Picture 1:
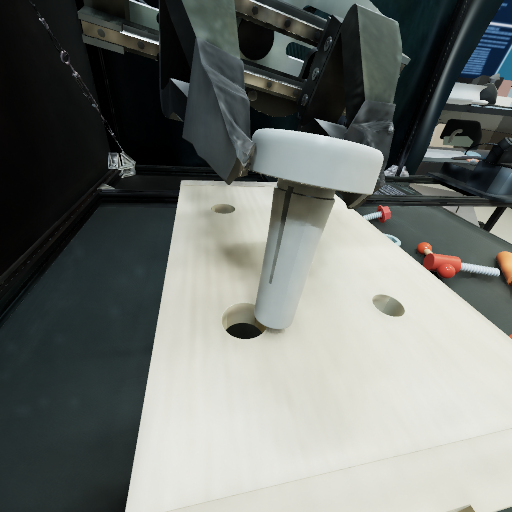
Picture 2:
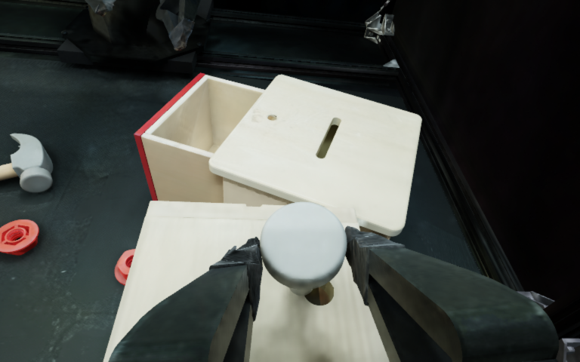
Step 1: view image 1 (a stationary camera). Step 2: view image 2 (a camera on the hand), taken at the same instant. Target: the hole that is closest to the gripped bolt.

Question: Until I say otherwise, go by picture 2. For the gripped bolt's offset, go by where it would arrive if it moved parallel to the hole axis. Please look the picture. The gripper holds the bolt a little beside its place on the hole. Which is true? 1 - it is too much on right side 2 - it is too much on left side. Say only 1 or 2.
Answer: 2

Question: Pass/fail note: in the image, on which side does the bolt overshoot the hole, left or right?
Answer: Left

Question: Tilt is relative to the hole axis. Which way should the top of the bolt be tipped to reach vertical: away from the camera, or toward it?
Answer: away

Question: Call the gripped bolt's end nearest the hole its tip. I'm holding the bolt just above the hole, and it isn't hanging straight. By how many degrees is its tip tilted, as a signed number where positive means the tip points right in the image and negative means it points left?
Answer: 3°

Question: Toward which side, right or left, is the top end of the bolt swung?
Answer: left
